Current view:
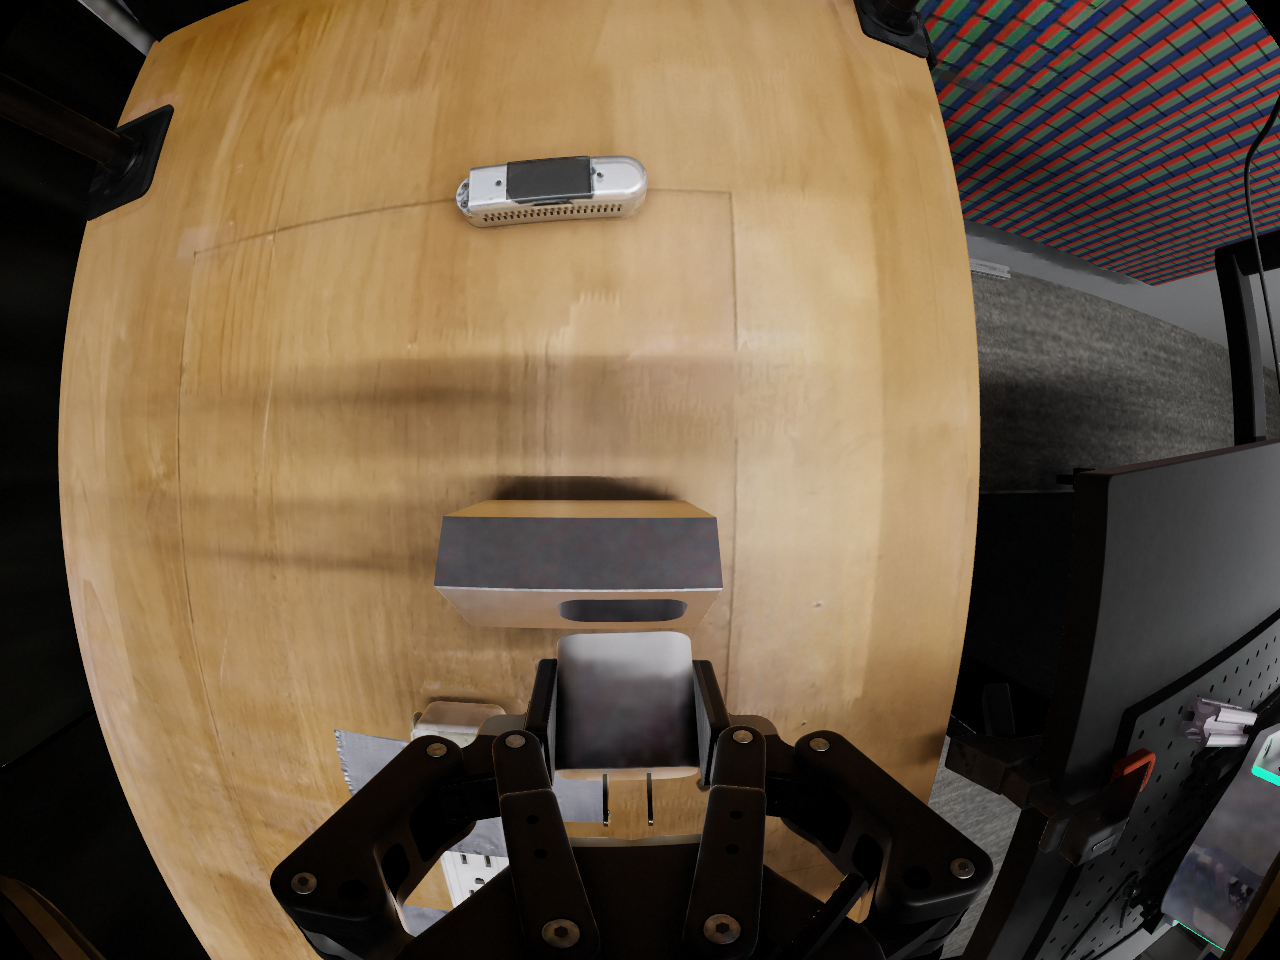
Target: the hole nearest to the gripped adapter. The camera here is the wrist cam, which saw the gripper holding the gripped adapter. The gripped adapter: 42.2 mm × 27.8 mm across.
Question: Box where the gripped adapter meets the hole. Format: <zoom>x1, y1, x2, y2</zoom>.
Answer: <zoom>500, 560, 850, 910</zoom>
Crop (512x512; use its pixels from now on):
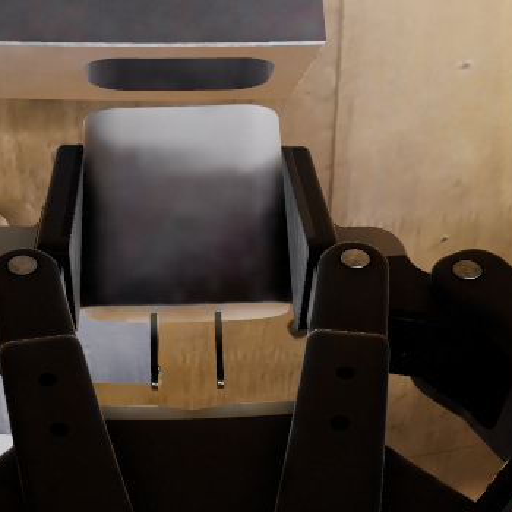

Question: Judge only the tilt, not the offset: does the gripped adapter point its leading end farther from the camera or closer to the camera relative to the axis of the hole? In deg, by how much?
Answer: farther, 9.8 deg

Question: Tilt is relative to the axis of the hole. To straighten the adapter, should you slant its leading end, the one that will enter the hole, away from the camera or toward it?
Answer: toward

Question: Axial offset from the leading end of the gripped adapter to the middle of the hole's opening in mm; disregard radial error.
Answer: 14.2 mm

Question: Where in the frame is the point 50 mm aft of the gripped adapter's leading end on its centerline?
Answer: (187, 352)

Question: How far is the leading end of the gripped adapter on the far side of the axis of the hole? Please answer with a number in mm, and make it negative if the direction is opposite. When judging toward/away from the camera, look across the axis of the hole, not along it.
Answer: -6.5

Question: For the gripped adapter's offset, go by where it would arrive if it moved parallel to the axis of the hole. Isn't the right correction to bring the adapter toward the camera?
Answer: No

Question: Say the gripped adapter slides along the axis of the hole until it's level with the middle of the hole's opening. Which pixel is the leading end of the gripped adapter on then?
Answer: (180, 68)

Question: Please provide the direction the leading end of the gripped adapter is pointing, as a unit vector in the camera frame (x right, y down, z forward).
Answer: [-0.03, -0.77, 0.63]

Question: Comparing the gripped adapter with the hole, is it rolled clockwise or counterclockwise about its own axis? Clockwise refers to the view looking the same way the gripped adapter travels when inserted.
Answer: counterclockwise

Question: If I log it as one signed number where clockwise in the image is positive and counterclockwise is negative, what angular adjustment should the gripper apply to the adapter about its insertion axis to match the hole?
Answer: 3.4°

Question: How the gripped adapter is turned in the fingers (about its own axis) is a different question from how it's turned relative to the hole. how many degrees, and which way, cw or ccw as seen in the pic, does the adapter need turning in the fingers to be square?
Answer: 3.7° cw

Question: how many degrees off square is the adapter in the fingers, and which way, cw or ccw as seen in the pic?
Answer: 3.7° ccw

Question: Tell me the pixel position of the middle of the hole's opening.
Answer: (179, 75)
